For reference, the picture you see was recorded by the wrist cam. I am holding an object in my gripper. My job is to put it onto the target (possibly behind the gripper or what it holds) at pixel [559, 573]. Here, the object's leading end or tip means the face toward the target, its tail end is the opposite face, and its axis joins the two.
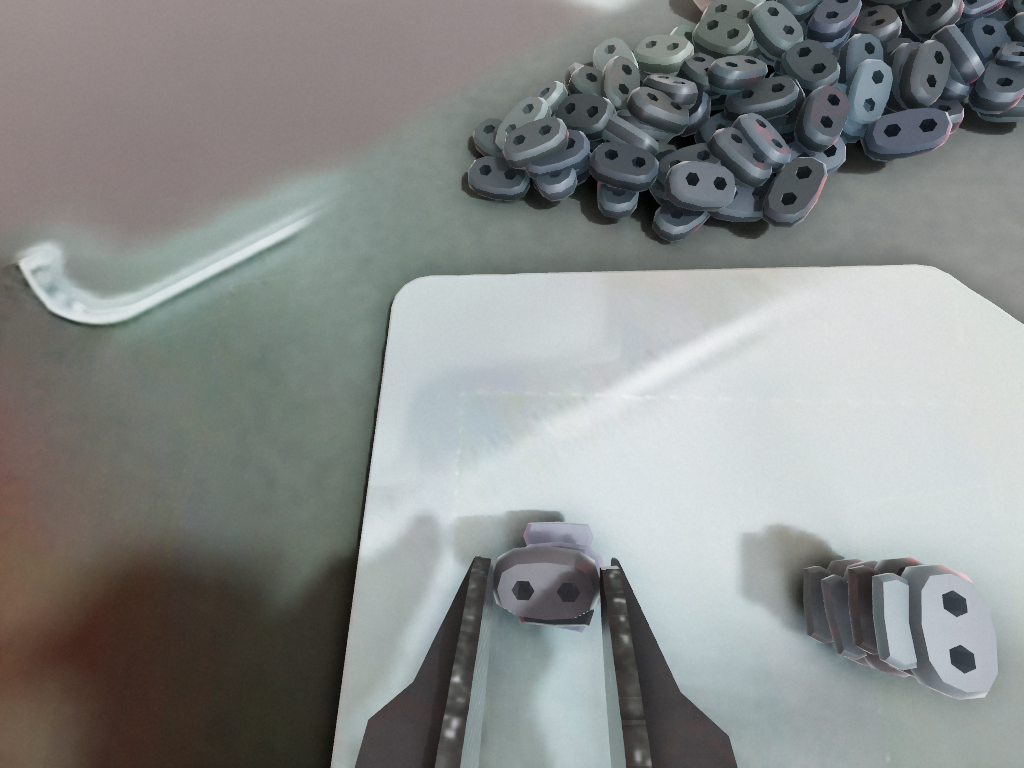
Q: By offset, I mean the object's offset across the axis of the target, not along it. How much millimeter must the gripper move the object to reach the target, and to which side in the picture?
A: 3.0 mm to the right
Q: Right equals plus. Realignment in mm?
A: 3.0 mm
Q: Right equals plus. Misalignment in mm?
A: -3.0 mm
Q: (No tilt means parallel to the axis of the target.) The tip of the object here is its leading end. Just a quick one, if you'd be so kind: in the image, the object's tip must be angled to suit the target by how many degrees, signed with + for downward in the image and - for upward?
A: +27°
